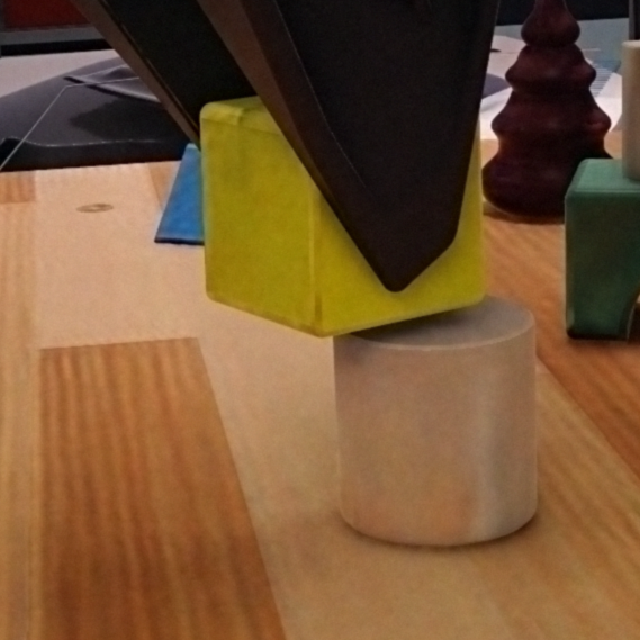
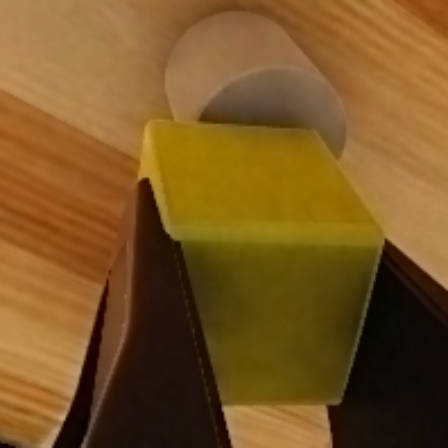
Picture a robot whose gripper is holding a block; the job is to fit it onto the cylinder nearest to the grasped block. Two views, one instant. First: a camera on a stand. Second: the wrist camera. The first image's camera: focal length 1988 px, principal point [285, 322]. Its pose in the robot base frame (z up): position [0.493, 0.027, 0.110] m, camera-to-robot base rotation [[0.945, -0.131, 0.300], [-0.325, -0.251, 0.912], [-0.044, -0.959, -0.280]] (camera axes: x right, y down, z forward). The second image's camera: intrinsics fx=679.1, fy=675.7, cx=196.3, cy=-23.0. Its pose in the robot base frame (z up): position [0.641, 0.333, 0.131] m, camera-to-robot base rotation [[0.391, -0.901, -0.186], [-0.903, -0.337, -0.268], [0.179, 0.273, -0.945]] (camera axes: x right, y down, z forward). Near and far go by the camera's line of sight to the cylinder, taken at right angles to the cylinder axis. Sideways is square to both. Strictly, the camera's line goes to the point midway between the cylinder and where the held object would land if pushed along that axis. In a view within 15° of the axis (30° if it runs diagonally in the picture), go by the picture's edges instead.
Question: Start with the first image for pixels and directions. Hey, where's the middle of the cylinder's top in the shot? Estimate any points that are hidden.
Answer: [433, 316]
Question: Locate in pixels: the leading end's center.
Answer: [343, 302]
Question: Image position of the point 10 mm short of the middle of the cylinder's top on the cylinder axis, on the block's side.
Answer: [431, 248]
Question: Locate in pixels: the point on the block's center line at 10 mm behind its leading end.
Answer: [341, 234]
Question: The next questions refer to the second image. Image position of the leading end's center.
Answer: [219, 199]
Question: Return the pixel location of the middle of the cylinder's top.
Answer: [270, 142]
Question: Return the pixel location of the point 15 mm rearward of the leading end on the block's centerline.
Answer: [238, 256]
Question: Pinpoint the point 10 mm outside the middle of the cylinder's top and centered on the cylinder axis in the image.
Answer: [288, 174]
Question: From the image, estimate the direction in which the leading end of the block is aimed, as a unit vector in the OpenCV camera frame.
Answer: [-0.16, -0.26, 0.95]
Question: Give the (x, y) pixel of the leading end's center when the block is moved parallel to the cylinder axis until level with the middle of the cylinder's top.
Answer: [216, 191]
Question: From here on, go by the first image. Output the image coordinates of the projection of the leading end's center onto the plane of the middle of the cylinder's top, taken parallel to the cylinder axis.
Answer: [344, 317]
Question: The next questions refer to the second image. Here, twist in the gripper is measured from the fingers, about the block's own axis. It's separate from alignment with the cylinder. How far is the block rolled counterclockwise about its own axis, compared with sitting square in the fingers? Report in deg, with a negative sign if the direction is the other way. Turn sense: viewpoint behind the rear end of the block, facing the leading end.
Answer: 5
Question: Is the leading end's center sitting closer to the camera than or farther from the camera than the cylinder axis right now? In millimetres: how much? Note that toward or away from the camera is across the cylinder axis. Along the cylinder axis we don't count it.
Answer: 4 mm farther
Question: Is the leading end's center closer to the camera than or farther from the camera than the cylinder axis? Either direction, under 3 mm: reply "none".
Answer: farther
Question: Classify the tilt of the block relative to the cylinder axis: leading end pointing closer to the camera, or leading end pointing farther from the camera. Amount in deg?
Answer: 1° farther
